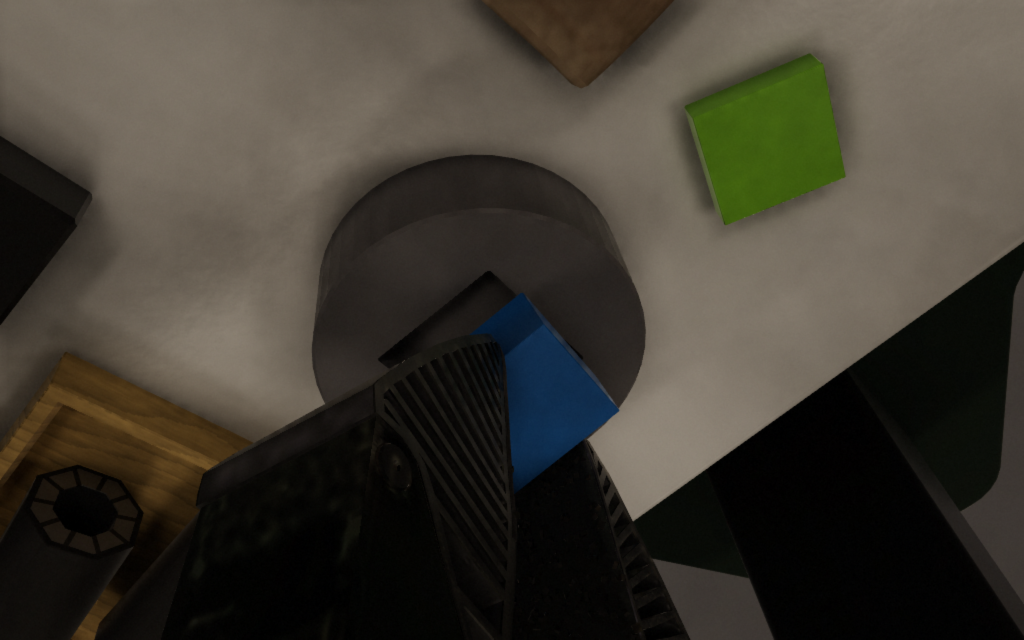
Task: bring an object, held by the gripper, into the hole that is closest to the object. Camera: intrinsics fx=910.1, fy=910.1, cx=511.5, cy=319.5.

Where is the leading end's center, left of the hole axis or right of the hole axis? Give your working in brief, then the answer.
Leading end at (507, 377), hole at (482, 358)
Gap along the axis ≈ 6.8 mm
Pushed straight in, it lands at (503, 354)
Its miss has a component of 21.4 px right
Scale that way ≈ 5.48 px/mm
Offset = 21.4 / 5.48 = 3.9 mm
Final answer: Right

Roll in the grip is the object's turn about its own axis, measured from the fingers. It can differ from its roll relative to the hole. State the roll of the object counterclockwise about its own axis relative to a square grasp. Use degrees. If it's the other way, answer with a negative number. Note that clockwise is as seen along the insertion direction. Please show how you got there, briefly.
Across its leading end, its midline runs from (455, 419) to (560, 334)
Square in the fingers, that would run from (454, 419) to (560, 335)
So it's rolled about 1° counterclockwise
Final answer: 1

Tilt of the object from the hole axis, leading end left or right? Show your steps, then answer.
Leading end at (507, 377)
10 mm back along its center line: (524, 408)
If it were straight, that would be at (514, 414)
The difference has a component of 10.8 px right
At about 5.97 px/mm, that's 10.8 / 5.97 = 1.8 mm
Its rear end leans asin(1.8 / 10) = 10° that way, so its leading end points left
Final answer: Left

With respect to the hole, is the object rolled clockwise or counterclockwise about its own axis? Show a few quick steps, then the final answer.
Across its leading end, its midline runs from (455, 419) to (560, 334)
Matched to the hole, that would run from (459, 423) to (556, 331)
So it's rolled about 5° clockwise
Final answer: Clockwise

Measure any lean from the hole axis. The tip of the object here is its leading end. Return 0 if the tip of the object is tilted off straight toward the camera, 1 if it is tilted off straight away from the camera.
1

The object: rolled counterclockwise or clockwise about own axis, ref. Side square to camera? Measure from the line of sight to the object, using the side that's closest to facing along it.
Counterclockwise

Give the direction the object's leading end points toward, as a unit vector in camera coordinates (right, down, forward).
[-0.28, -0.46, 0.84]

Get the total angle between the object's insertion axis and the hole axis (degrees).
12°
